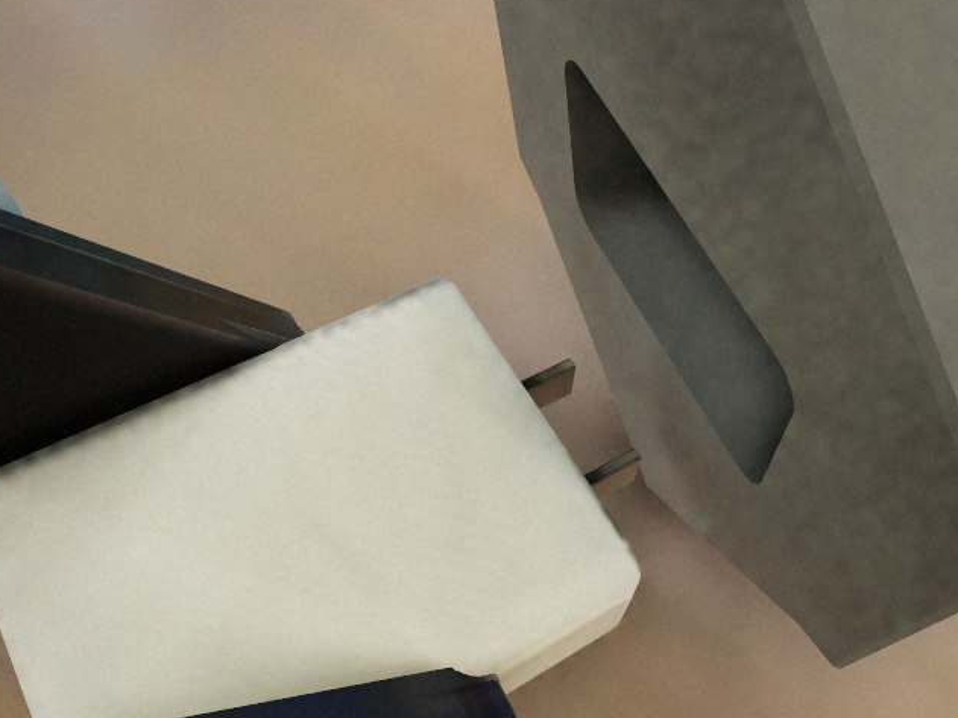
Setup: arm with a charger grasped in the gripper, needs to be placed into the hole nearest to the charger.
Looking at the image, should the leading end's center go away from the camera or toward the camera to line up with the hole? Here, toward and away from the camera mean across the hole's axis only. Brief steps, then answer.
Leading end at (602, 418), hole at (664, 280)
Gap along the axis ≈ 8.5 mm
Pushed straight in, it lands at (670, 385)
Its miss has a component of 38.8 px away from the camera
Scale that way ≈ 2.65 px/mm
Offset = 38.8 / 2.65 = 14.6 mm
So: toward
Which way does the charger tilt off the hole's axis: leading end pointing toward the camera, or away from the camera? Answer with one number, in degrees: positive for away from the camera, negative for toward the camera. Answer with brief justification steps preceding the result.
If it were straight, the charger would be seen about 81° from end-on
It's seen about 70° from end-on
Its back end leans 81 - 70 = 11° toward the camera, so its leading end points away from the camera
So: +11
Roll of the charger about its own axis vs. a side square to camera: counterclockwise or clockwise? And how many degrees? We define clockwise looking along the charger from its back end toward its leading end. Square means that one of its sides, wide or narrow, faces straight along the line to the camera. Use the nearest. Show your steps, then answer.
Across its leading end, its midline runs from (568, 370) to (638, 469)
Square to the camera, that would run from (572, 361) to (632, 475)
So it's rolled about 21° counterclockwise
So: counterclockwise, 21 degrees
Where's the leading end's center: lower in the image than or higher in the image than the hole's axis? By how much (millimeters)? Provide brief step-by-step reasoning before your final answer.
Leading end at (602, 418), hole at (664, 280)
Gap along the axis ≈ 8.5 mm
Pushed straight in, it lands at (670, 385)
Its miss has a component of 95.8 px down in the image
Scale that way ≈ 9.79 px/mm
Offset = 95.8 / 9.79 = 9.8 mm
So: lower, 9.8 mm
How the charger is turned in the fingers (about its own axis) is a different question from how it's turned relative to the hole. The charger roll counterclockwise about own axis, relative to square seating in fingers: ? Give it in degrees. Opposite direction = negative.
-2
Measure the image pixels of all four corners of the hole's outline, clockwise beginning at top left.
(562, 41), (802, 394), (755, 495), (576, 209)
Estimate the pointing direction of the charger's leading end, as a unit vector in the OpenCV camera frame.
[0.84, -0.45, 0.31]
